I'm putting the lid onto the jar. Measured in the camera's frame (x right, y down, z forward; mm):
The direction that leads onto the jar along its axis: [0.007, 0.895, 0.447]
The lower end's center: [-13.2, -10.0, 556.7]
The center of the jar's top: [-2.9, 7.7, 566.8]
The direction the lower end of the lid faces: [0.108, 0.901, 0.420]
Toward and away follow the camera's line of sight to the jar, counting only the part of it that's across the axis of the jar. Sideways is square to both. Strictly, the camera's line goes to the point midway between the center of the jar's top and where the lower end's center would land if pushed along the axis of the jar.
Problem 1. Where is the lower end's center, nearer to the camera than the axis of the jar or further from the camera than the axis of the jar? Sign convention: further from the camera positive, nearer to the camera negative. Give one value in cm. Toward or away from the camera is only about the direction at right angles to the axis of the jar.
-0.1

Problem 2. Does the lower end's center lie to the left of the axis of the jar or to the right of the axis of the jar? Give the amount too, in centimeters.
left, 1.0 cm

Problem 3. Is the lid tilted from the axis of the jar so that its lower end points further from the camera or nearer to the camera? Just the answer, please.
nearer

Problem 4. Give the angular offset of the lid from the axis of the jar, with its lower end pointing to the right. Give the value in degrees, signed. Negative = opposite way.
6
